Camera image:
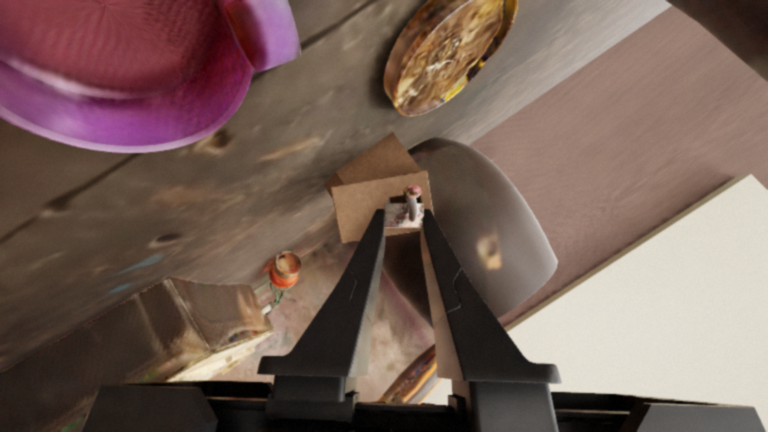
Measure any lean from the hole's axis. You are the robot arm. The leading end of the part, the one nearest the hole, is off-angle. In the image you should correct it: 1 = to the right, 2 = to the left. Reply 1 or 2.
1
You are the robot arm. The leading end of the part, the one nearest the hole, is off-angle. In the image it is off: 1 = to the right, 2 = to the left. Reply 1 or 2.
2
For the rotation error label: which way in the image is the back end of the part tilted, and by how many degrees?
Right, 3.0°
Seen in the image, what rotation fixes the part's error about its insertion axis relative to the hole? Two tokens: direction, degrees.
anticlockwise 9.9
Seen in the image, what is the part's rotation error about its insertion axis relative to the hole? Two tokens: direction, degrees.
clockwise 9.9
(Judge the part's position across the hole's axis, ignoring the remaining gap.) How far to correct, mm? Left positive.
-1.4 mm
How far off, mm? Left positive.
1.4 mm
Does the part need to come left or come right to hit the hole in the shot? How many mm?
Right, 1.4 mm
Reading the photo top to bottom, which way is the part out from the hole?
Toward the bottom
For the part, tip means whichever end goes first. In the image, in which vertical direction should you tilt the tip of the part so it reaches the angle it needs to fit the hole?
Up
